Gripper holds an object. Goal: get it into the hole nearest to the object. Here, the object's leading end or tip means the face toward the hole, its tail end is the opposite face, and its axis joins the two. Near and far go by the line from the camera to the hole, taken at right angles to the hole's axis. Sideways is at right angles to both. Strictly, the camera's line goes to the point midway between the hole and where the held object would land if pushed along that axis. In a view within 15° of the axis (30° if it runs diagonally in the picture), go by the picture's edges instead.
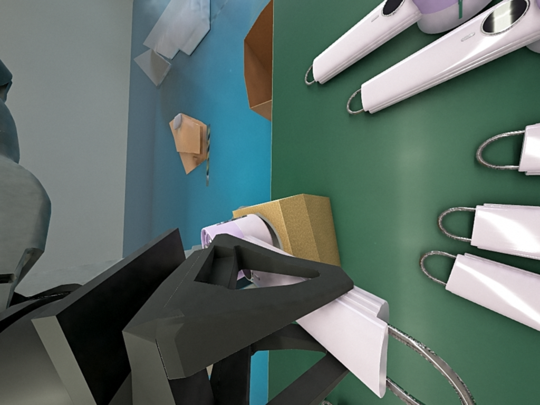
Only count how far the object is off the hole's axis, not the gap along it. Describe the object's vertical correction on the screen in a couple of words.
Move it down

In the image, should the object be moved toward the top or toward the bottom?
Bottom

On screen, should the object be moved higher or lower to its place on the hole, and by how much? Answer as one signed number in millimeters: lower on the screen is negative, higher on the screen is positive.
-8.0 mm

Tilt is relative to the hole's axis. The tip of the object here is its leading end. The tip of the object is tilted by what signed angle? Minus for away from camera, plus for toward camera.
+2°

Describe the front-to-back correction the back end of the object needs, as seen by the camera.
Leaning toward the camera

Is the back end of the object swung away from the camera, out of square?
Yes
